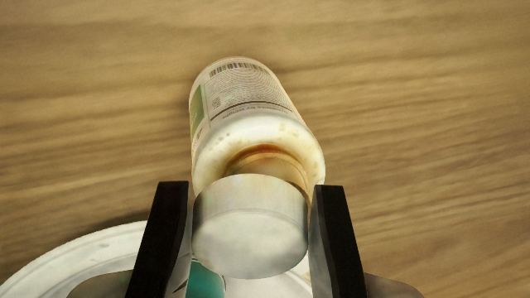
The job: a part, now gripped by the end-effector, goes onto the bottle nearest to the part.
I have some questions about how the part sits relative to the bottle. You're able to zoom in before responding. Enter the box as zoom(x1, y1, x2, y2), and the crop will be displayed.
zoom(130, 78, 350, 298)
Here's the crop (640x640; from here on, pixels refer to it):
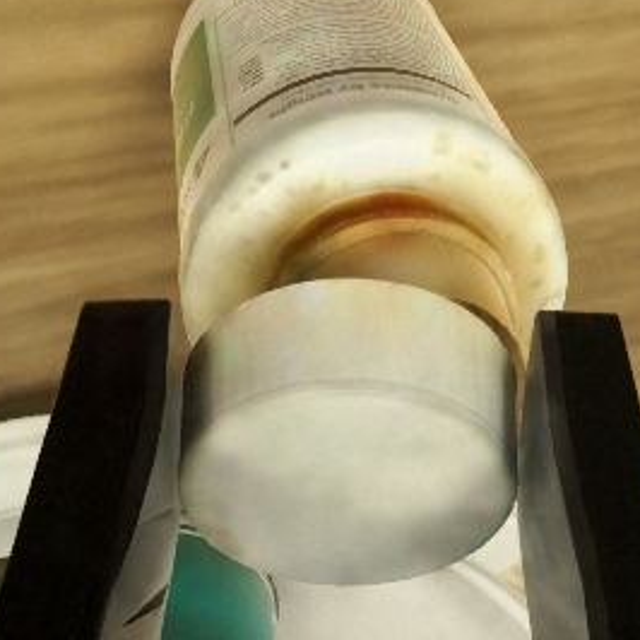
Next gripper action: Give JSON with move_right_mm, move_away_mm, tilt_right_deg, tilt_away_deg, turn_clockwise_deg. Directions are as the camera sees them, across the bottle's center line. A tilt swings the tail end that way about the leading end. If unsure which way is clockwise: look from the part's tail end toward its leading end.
{"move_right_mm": 5.2, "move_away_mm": 9.6, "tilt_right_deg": 11, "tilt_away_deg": -15, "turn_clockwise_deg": 0}
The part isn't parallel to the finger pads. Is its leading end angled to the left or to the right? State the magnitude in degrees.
left, 1°
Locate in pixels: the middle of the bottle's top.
(412, 396)
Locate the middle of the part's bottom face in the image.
(349, 387)
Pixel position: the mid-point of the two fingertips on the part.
(351, 378)
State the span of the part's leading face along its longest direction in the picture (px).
330 px
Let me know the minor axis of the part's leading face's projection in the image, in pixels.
214 px
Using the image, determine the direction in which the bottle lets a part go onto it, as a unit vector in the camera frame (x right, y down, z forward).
[-0.16, -0.42, 0.89]
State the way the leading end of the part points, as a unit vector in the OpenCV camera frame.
[-0.02, -0.68, 0.74]
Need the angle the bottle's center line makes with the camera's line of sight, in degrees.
34°
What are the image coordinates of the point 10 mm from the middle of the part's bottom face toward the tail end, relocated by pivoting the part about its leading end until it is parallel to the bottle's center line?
(366, 455)
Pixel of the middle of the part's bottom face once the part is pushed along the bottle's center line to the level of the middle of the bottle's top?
(335, 327)
